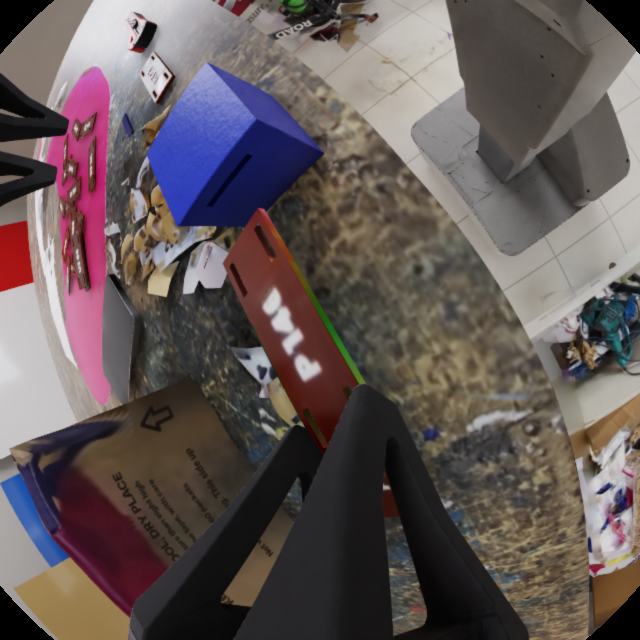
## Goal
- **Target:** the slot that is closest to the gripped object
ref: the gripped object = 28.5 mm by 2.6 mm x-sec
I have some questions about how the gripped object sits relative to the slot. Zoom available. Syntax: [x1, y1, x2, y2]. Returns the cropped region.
[100, 70, 470, 440]
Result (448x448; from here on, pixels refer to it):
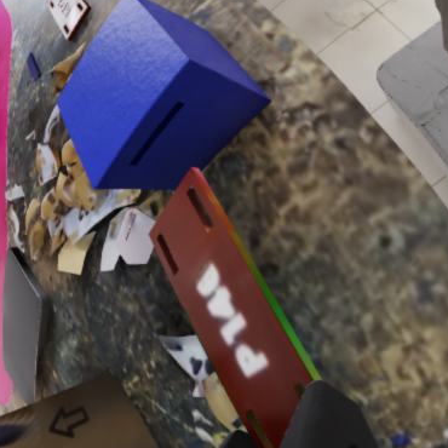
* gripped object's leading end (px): x=171, y=203
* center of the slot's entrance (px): x=154, y=135
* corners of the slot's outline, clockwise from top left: x=177, y=101, x=185, y=103, x=135, y=165, x=128, y=165
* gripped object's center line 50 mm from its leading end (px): x=251, y=355
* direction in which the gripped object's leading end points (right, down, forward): [-0.48, -0.84, 0.23]
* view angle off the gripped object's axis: 55°
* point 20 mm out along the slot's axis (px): x=181, y=178
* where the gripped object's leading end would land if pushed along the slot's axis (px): x=136, y=142
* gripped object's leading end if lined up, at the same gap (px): x=191, y=194

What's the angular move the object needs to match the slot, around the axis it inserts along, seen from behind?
7 degrees clockwise

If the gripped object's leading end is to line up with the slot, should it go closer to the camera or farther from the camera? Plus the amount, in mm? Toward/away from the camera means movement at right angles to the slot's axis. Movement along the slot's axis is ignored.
farther, 2 mm

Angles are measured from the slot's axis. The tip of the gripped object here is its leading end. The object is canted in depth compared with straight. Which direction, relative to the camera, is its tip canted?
Away from the camera

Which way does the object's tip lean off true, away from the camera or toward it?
Away

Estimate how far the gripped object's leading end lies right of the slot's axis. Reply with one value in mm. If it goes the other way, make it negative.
-6
